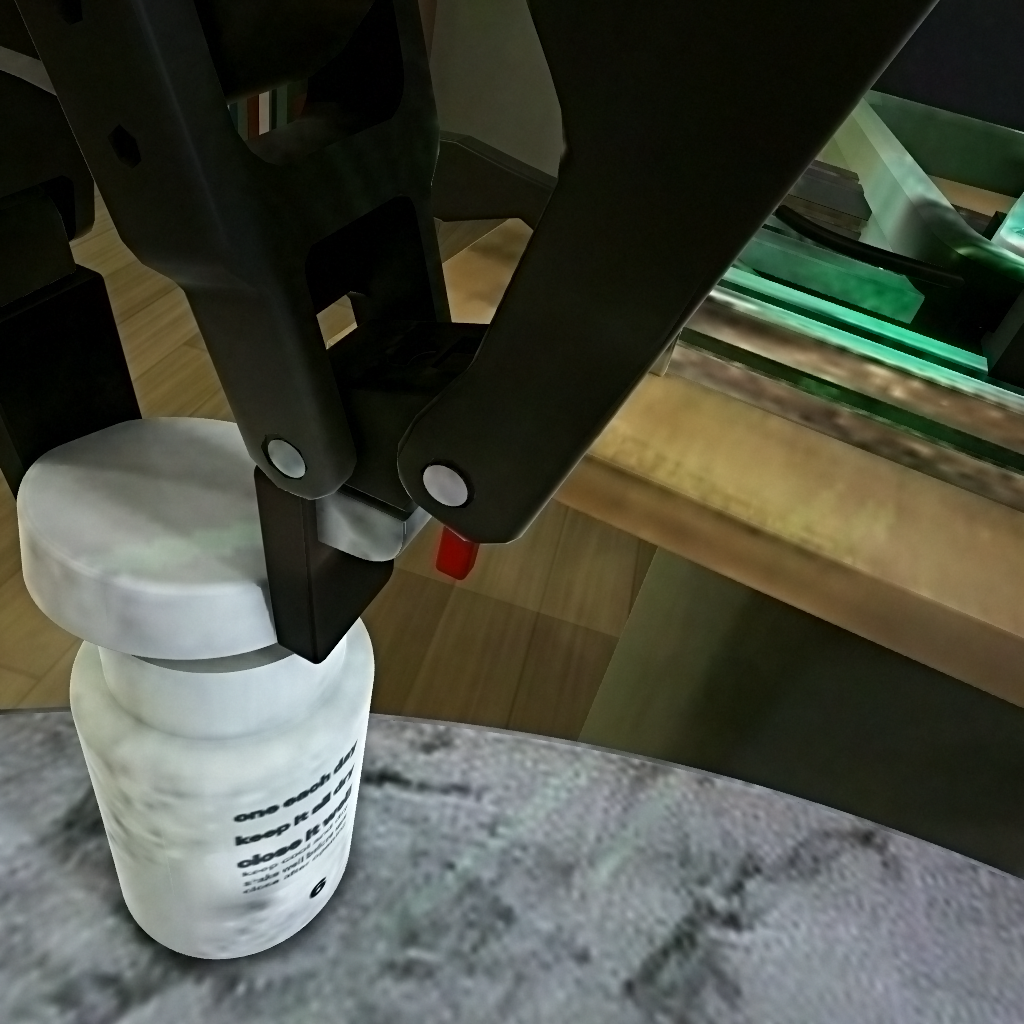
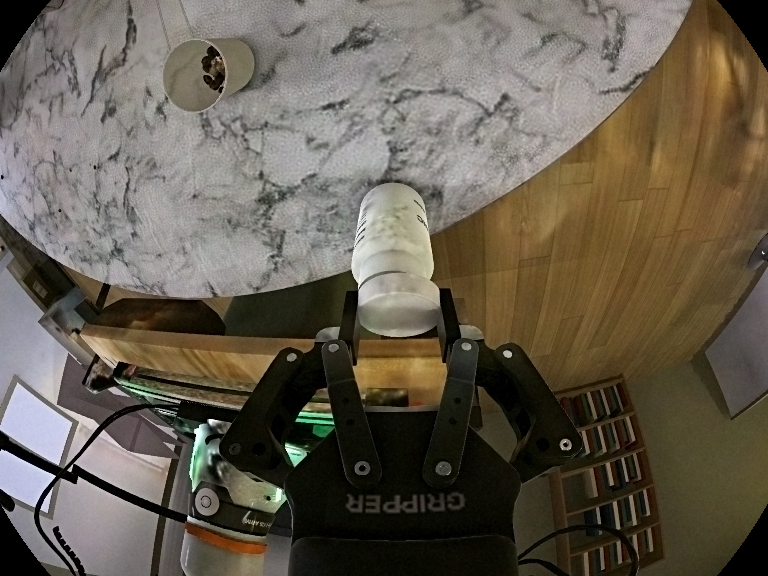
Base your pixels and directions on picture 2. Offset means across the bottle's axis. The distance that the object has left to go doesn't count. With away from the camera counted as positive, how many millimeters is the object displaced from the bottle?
-2.5 mm
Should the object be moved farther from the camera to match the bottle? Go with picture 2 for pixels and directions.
Yes
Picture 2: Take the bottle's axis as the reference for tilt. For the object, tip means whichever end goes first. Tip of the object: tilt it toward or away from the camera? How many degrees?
Away, 7.6°
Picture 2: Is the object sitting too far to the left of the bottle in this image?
No
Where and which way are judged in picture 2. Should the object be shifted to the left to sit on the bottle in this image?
Yes
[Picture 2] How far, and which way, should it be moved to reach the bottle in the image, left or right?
3.6 mm left
